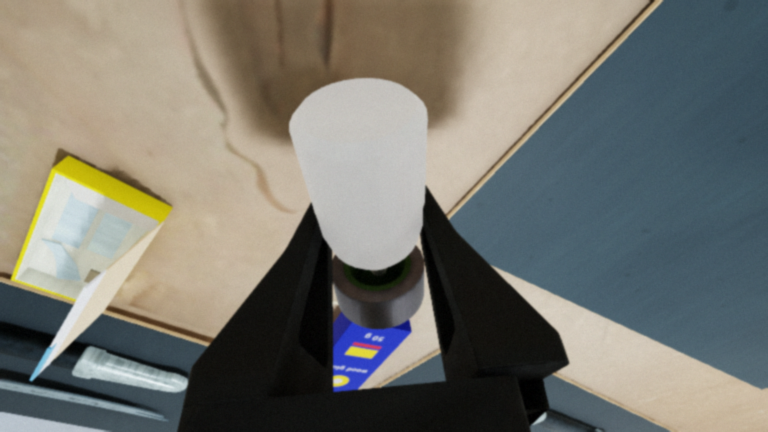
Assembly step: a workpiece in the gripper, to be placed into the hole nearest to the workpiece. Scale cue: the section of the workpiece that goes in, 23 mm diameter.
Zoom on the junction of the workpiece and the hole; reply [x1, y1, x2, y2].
[230, 80, 500, 350]
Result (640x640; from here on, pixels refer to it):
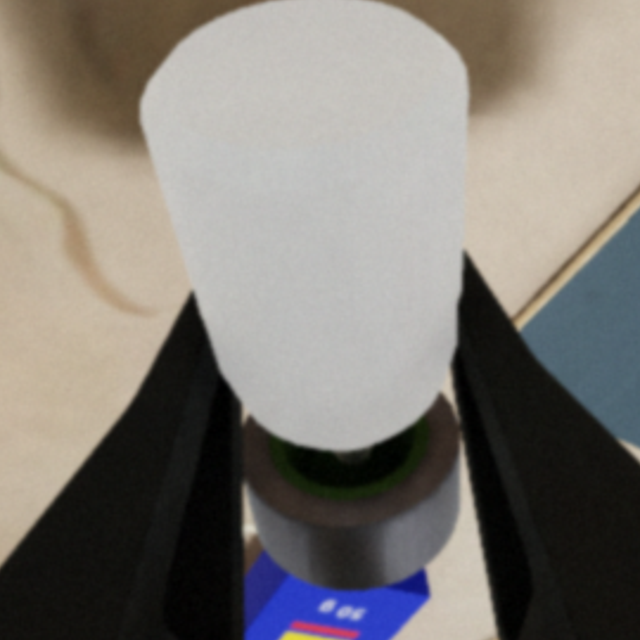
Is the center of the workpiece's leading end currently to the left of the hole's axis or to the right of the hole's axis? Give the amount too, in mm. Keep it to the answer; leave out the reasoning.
0.5 mm right
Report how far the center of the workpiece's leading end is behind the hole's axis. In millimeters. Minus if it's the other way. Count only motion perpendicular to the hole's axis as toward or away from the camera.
-4.1
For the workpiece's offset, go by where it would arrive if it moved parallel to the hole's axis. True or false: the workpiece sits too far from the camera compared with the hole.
False
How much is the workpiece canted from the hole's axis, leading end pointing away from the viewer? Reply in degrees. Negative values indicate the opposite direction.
7
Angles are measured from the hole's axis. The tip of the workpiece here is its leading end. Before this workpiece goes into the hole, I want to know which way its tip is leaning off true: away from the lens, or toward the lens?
Away from the lens
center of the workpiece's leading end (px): [353, 448]
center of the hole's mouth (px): [348, 434]
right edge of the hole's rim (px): [414, 426]
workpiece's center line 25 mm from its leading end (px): [342, 366]
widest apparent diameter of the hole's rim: 134 px
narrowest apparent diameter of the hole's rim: 100 px
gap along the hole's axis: 0.5 mm
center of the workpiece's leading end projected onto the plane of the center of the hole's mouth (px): [353, 450]
